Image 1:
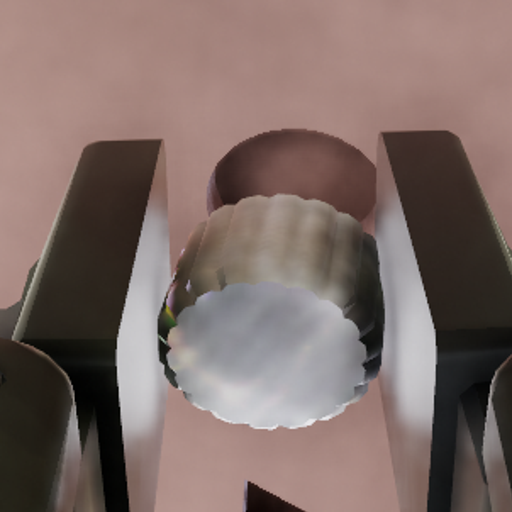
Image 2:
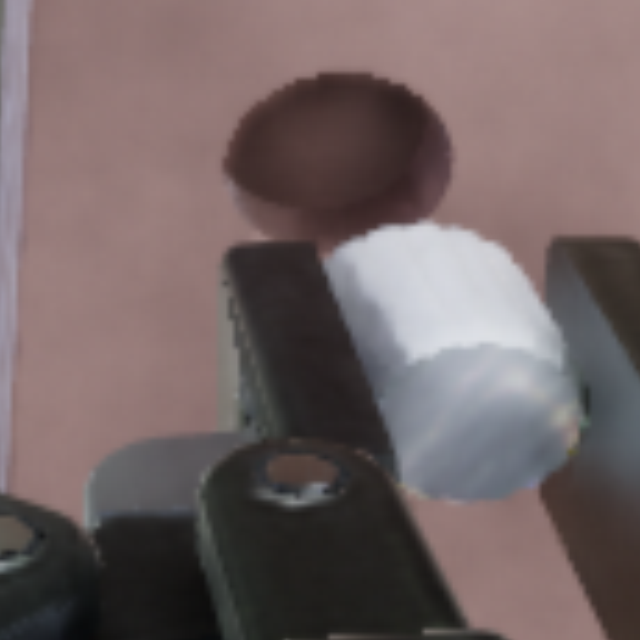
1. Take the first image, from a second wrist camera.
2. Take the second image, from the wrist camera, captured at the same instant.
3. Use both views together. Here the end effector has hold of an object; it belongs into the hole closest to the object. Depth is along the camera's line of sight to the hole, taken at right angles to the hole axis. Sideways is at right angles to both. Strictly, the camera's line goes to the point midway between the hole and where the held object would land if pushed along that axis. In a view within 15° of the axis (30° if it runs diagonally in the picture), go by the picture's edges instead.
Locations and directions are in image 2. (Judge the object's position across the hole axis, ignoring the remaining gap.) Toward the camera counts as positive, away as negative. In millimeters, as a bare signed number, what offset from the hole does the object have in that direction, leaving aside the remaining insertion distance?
-1.9
